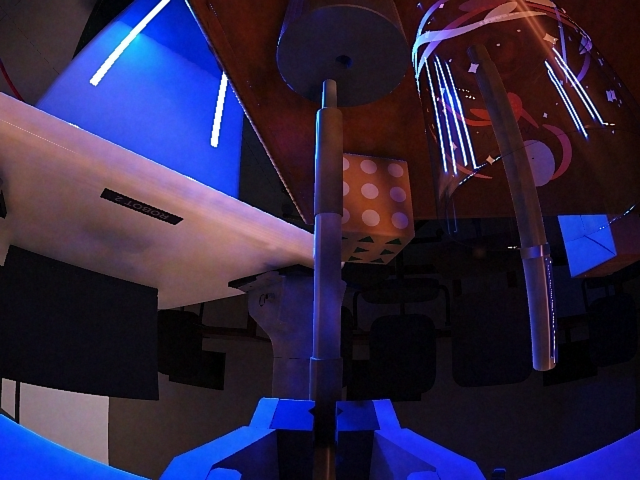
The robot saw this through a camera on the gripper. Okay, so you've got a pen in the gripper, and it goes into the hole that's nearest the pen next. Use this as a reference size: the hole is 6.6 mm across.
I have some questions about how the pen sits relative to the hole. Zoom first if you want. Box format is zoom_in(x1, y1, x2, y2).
zoom_in(280, 10, 410, 140)
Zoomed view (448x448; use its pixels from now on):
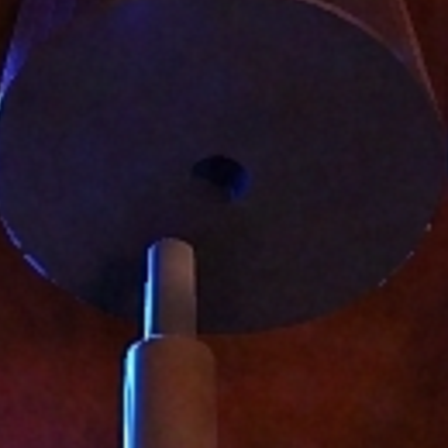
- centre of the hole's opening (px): (217, 180)
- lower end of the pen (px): (171, 251)
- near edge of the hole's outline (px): (218, 156)
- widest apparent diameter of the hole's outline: 62 px
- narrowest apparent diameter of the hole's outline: 48 px
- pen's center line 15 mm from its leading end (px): (170, 363)
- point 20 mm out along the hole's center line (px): (220, 301)
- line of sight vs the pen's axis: 49°
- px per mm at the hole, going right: 9.3
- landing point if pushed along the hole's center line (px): (172, 210)
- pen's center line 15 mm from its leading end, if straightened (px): (169, 348)
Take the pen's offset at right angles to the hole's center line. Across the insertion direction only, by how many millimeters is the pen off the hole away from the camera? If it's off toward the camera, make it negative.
+4.3 mm
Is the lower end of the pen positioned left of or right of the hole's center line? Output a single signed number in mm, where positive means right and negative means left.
-4.9
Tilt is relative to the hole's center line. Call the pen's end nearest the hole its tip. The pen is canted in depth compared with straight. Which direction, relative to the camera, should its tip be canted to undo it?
Away from the camera
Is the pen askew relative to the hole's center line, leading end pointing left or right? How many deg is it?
0°
